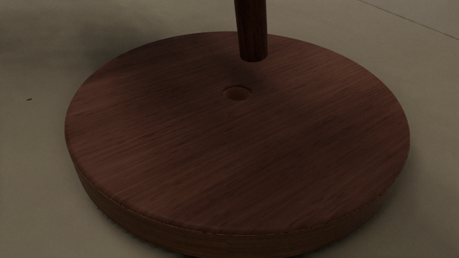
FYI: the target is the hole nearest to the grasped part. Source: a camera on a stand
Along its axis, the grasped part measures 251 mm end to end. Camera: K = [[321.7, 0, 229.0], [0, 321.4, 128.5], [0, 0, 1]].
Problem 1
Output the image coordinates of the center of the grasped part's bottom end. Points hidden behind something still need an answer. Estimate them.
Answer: [254, 55]

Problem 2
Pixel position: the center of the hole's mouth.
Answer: [237, 92]

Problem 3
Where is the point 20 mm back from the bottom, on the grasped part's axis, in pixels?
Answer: [250, 9]

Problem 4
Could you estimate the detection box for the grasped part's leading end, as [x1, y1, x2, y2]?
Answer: [240, 48, 268, 63]

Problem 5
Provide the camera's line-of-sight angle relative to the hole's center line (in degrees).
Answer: 58°

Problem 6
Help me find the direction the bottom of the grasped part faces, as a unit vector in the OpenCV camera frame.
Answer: [0.12, 0.73, 0.67]

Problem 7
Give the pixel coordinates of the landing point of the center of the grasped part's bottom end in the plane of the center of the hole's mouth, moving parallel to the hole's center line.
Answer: [251, 90]

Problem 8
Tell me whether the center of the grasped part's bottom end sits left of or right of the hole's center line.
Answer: Right

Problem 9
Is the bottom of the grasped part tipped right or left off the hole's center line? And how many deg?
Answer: Right, 8°

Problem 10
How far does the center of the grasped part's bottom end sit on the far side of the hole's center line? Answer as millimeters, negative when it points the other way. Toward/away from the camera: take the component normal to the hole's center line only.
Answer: 2.6

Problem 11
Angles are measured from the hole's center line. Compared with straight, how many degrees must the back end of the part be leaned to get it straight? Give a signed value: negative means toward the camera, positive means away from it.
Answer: +4°

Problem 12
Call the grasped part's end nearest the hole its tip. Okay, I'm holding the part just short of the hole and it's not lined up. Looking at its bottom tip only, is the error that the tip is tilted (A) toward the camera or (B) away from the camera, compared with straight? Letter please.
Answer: B
